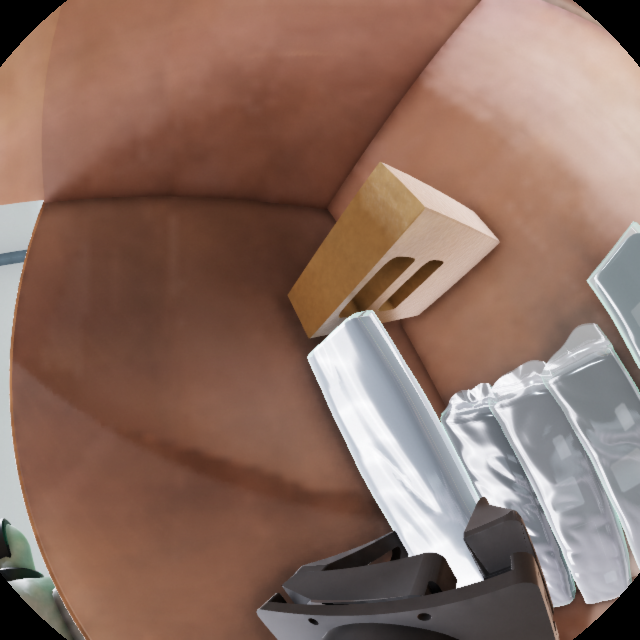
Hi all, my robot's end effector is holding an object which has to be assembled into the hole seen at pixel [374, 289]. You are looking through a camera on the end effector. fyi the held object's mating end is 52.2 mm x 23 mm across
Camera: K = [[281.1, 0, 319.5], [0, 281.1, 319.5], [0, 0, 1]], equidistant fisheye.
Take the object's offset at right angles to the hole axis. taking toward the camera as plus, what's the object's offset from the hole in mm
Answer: -20.4 mm
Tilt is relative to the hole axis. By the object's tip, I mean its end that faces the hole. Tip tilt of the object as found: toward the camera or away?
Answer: As found, the tip is tilted 1.5° toward the camera.
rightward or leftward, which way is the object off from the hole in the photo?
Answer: leftward
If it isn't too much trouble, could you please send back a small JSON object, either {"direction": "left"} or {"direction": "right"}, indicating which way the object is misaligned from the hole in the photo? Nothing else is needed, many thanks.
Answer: {"direction": "left"}
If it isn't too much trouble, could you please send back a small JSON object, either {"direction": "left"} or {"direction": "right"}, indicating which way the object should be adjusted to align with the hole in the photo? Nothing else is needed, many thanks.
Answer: {"direction": "right"}
